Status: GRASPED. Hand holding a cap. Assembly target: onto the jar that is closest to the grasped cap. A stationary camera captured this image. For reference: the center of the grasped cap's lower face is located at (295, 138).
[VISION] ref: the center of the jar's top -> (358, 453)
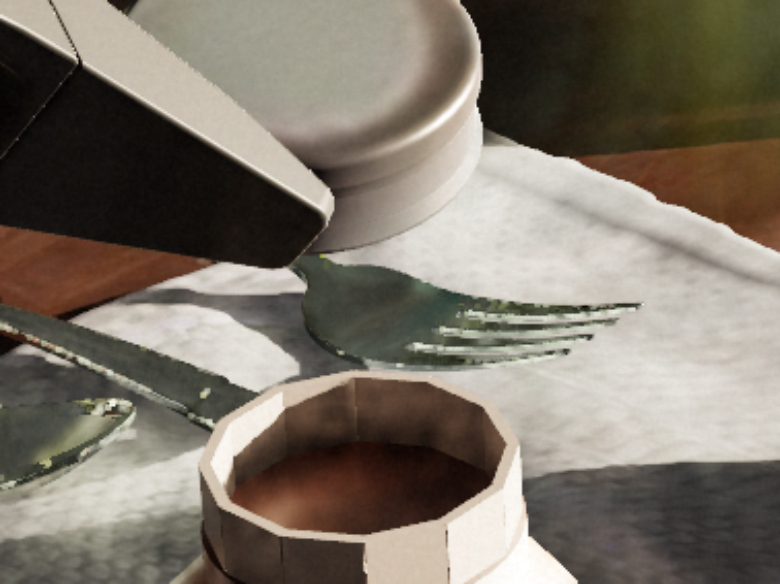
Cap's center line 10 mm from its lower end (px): (293, 67)
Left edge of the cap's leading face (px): (108, 144)
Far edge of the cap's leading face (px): (289, 26)
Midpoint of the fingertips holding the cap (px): (368, 108)
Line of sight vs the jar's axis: 58°
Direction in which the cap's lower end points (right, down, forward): [0.02, 0.77, 0.64]
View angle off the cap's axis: 52°
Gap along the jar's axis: 30.7 mm
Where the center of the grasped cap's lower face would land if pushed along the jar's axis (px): (312, 371)
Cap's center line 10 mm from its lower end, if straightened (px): (289, 58)
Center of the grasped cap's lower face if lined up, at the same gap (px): (342, 214)
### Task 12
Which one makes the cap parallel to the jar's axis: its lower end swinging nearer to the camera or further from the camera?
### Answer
Nearer
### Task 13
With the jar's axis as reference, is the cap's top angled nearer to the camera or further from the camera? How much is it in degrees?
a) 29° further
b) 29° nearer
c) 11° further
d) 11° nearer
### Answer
d
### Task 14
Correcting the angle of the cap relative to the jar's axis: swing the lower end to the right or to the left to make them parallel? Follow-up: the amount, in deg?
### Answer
Right, 3°
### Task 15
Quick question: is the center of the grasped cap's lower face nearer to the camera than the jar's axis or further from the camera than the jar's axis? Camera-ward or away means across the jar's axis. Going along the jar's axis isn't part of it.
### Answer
Further
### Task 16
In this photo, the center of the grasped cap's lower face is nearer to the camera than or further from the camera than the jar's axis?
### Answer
Further
